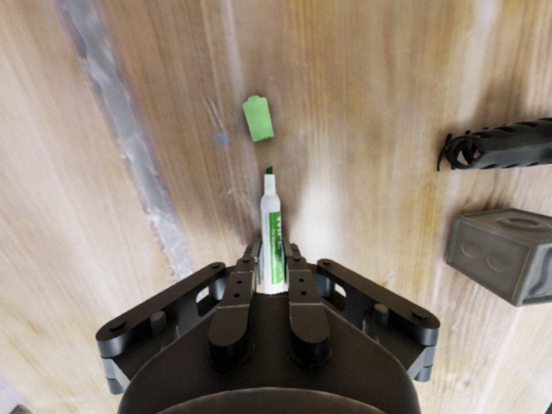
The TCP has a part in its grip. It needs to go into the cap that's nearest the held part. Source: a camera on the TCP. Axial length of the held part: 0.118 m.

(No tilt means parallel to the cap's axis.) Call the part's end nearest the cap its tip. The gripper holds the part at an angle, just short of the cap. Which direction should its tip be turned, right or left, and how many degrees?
Left, 12 degrees
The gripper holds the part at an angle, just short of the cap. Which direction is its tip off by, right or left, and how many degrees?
Right, 12 degrees
